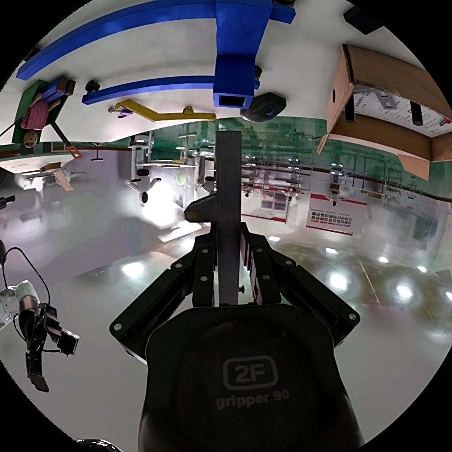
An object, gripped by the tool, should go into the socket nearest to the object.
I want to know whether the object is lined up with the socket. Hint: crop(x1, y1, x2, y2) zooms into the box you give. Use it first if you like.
crop(160, 60, 320, 220)
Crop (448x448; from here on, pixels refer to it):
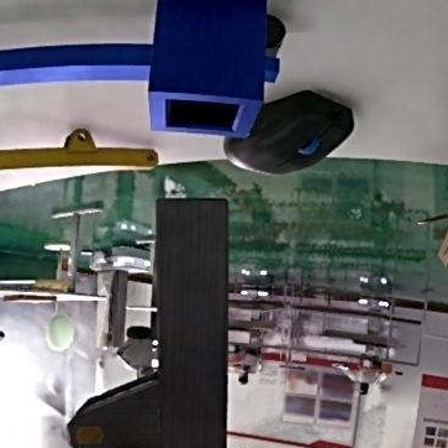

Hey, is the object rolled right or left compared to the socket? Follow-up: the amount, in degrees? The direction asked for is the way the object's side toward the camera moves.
0°

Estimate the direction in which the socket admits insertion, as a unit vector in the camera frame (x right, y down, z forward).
[0.06, -0.96, -0.27]

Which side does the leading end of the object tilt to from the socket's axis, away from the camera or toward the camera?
toward

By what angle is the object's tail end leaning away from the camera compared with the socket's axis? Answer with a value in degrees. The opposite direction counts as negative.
3

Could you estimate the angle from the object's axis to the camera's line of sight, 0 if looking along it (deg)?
79°

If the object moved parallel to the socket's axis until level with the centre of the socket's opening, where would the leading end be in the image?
(197, 113)

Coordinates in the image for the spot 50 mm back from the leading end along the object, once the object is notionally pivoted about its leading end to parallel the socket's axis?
(179, 370)

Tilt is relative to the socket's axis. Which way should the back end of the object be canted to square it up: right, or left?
It should be canted left.

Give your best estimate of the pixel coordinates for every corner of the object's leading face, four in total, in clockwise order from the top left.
(155, 197), (229, 197), (221, 209), (156, 209)

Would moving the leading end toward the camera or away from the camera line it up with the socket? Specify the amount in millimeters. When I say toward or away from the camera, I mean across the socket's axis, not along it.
away, 1.9 mm

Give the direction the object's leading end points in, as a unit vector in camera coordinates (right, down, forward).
[0.00, -0.95, -0.33]

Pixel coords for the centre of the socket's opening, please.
(202, 116)

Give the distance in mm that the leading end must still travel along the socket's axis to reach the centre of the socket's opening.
30.0 mm

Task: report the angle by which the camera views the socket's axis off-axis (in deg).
66°

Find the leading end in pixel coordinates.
(190, 203)

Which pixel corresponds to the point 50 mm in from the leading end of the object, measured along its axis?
(191, 369)
